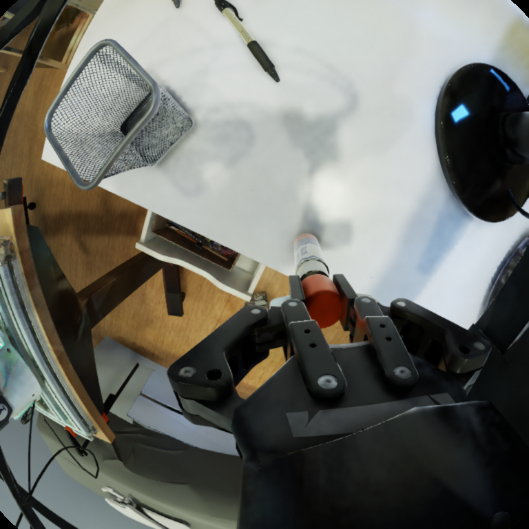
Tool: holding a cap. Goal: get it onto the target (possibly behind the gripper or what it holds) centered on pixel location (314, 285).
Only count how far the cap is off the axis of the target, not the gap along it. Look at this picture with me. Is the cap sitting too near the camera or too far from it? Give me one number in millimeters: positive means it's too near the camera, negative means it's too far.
-1.5 mm
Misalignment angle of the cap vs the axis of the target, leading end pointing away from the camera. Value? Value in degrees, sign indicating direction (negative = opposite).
0
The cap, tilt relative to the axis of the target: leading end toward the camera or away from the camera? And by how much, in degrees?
0°
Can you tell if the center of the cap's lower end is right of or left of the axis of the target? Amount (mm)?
0.0 mm
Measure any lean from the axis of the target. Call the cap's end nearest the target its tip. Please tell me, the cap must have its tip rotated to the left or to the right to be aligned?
To the right.
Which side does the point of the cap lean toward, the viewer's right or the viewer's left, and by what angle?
The viewer's left, 4°
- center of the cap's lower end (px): (316, 292)
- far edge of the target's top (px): (317, 299)
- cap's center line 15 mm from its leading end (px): (320, 303)
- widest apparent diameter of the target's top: 33 px
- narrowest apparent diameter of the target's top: 29 px
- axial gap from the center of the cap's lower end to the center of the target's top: 8.2 mm
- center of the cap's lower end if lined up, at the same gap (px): (315, 290)
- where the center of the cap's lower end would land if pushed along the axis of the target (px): (315, 287)
